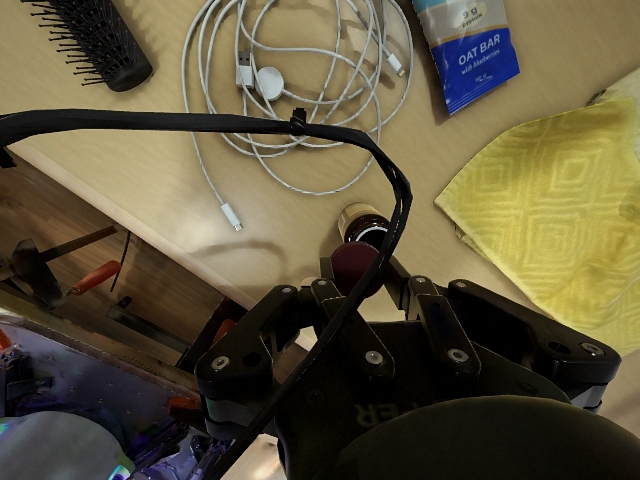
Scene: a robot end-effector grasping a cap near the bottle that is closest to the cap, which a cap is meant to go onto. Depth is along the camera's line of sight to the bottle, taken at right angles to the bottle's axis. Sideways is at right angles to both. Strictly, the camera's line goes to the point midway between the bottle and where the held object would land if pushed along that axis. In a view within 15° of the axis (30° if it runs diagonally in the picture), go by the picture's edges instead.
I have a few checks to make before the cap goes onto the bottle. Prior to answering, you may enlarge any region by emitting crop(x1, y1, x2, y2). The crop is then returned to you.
crop(260, 180, 420, 340)
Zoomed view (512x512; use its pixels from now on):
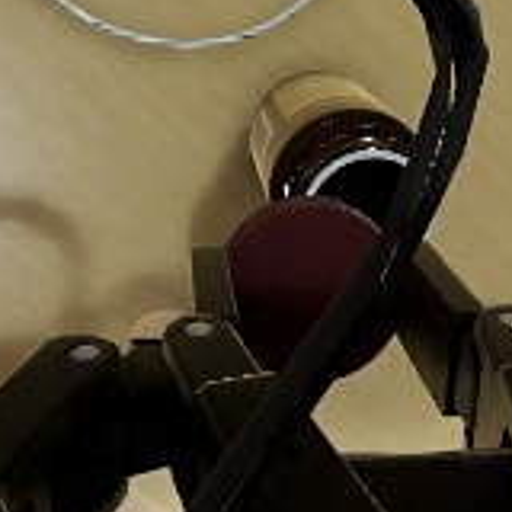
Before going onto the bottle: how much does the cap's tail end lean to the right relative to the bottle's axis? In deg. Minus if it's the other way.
4
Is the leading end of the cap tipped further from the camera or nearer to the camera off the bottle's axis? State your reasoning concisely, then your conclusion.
Leading end at [305, 282]
10 mm back along its center line: [313, 298]
If it were straight, that would be at [312, 303]
The difference has a component of 4.1 px nearer to the camera
At about 4.14 px/mm, that's 4.1 / 4.14 = 1.0 mm
Its tail end leans asin(1.0 / 10) = 6° that way, so its leading end points further from the camera
Answer: further
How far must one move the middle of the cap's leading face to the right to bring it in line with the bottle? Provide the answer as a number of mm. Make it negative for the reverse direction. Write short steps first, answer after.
Leading end at [305, 282], bottle at [369, 216]
Gap along the axis ≈ 24.9 mm
Pushed straight on, it lands at [289, 240]
Its miss has a component of 82.0 px to the left
Scale that way ≈ 3.89 px/mm
Offset = 82.0 / 3.89 = 21.1 mm
Answer: 21.1
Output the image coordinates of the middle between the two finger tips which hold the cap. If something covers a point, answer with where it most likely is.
[305, 281]
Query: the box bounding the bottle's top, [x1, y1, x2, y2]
[301, 151, 437, 278]
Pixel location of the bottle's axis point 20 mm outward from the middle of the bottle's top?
[390, 247]
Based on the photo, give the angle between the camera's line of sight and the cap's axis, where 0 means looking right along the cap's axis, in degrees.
22 degrees
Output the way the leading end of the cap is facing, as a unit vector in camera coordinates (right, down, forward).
[-0.03, -0.21, 0.98]
